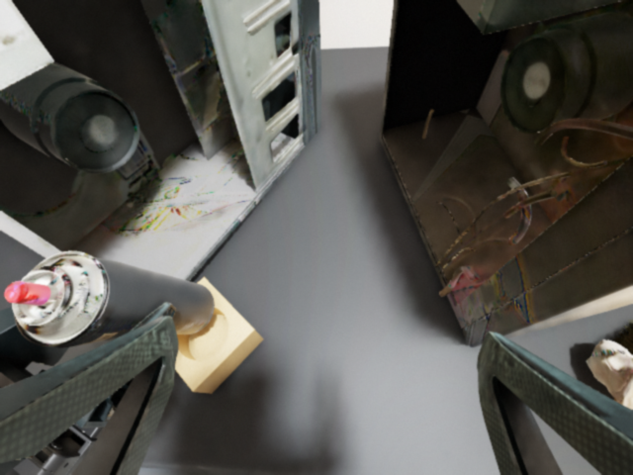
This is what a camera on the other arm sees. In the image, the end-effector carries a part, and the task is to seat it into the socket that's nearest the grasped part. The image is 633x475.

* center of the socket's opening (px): (202, 332)
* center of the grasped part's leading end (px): (190, 308)
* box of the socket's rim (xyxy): [175, 306, 228, 360]
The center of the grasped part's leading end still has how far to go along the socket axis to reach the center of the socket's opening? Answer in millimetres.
Unclear at this size: about 0 to 29 mm. A closer look would settle it.
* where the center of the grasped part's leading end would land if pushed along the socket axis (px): (192, 310)
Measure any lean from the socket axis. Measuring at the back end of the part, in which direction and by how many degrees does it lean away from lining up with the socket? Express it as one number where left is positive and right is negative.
+1.8°
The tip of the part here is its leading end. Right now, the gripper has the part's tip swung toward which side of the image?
Right
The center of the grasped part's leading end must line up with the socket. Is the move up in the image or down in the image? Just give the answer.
down
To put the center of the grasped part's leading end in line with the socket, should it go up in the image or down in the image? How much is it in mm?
23.1 mm down
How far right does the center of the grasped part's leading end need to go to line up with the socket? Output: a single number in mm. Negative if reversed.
+14.5
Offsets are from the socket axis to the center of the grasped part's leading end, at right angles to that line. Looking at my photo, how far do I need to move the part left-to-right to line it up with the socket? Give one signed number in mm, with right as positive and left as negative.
+14.5 mm
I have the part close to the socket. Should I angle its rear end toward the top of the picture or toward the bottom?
Top
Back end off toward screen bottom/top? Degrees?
Toward screen bottom, 13.4°
